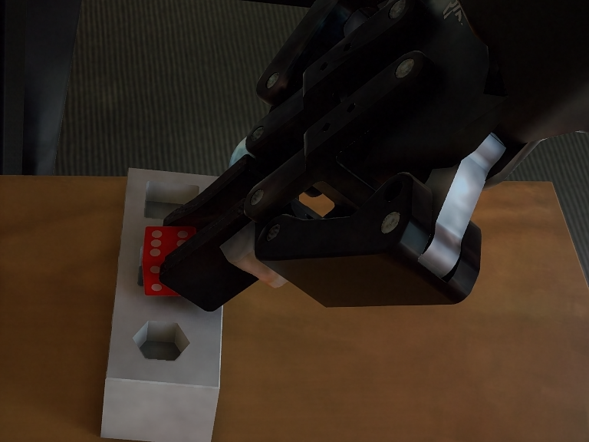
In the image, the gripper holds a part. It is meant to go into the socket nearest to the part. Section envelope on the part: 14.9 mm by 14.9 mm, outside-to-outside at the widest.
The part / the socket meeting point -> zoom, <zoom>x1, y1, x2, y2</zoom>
<zoom>90, 210, 230, 350</zoom>
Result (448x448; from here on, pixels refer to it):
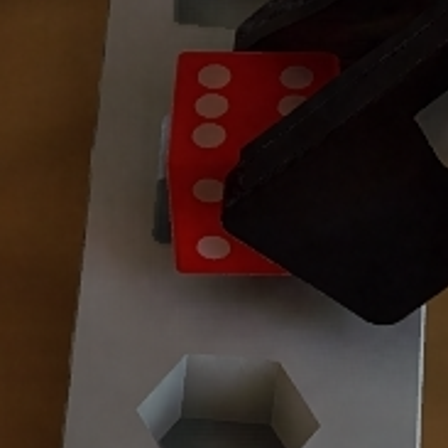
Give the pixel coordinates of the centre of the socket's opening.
x=246, y=184
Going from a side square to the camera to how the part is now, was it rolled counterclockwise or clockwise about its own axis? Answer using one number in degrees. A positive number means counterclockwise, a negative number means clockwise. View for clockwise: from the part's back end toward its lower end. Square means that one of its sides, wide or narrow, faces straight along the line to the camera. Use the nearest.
-6
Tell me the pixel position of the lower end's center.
x=260, y=219
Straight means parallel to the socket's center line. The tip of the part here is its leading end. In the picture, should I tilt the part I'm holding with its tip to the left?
Yes
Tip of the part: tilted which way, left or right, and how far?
7° to the right
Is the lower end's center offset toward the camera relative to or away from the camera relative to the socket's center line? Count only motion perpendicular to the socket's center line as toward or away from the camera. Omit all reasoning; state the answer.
Toward
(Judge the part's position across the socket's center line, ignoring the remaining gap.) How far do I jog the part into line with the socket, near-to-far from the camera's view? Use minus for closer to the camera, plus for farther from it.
+7.5 mm
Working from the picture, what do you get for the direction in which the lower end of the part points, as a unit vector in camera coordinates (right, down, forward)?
[-0.01, 0.71, 0.70]
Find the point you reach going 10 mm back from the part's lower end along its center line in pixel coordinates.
x=255, y=143
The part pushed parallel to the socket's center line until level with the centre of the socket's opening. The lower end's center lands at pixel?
x=257, y=245
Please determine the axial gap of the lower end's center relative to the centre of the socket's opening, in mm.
3.6
